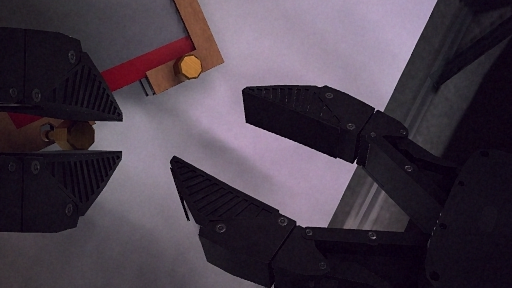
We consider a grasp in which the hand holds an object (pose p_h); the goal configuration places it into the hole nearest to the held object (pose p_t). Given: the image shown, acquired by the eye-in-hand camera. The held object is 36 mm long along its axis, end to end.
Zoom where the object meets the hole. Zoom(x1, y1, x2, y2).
zoom(0, 70, 100, 170)
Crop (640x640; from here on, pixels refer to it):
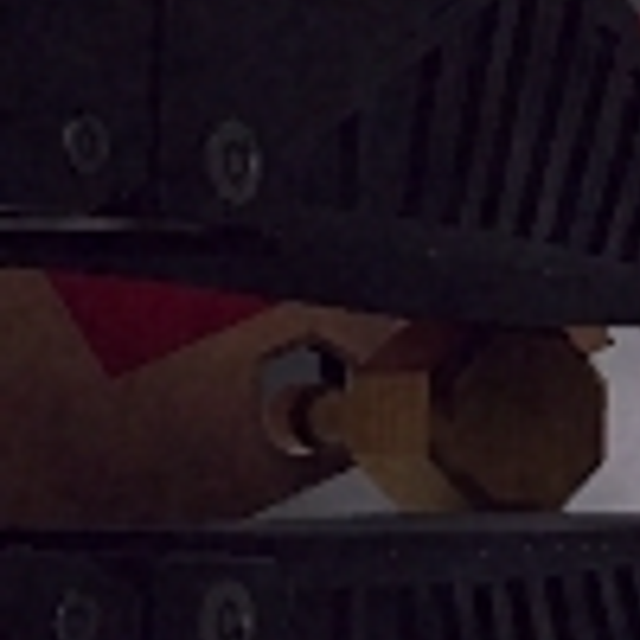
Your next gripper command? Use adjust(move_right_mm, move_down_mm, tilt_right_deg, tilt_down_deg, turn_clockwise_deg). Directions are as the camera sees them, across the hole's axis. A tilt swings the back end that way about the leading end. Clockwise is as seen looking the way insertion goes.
adjust(2.9, -2.2, -26, 1, 0)
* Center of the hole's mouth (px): (310, 390)
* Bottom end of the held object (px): (276, 418)
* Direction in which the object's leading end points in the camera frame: [-0.82, -0.01, 0.57]
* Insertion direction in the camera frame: [-0.49, -0.05, 0.87]
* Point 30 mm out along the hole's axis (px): (333, 399)
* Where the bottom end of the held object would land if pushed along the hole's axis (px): (273, 417)
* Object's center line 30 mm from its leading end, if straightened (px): (295, 431)
